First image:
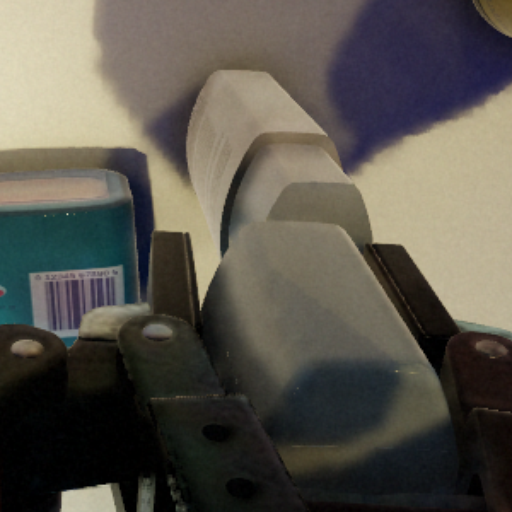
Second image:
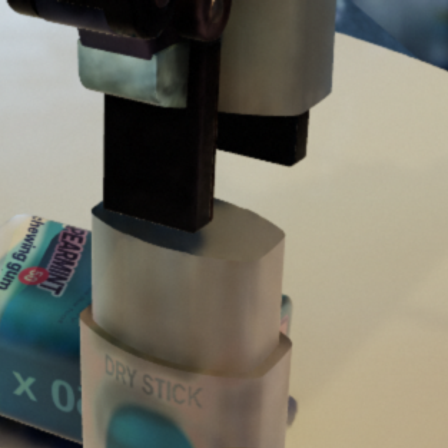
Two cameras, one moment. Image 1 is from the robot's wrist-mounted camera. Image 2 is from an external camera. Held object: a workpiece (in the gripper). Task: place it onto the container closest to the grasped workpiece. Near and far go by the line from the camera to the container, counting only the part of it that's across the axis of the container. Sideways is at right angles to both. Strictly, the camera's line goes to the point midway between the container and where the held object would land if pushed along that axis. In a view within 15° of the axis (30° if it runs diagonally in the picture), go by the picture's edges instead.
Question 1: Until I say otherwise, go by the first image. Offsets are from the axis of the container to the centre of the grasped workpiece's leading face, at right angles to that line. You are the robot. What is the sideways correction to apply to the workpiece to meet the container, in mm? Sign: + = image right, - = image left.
+10.6 mm
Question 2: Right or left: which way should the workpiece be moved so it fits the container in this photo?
right
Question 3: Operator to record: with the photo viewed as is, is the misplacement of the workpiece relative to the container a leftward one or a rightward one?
Leftward
